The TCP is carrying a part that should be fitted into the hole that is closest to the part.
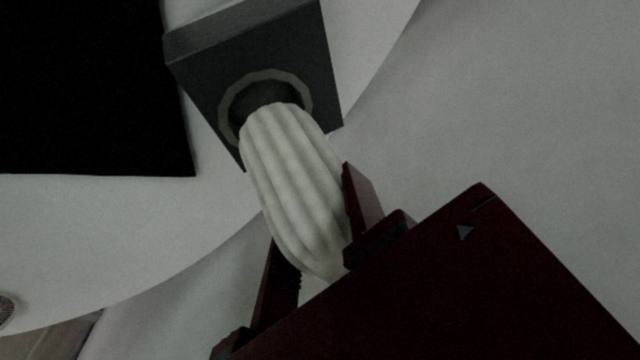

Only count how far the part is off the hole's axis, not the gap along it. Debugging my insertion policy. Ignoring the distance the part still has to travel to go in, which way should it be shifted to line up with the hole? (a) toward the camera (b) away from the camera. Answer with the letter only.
a

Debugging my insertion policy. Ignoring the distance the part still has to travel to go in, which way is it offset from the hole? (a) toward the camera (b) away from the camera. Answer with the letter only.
b

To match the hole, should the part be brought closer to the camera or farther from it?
Closer

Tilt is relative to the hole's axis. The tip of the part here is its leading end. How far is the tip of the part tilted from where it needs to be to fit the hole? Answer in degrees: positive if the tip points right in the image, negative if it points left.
-2°

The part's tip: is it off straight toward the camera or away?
Toward, by 9°.
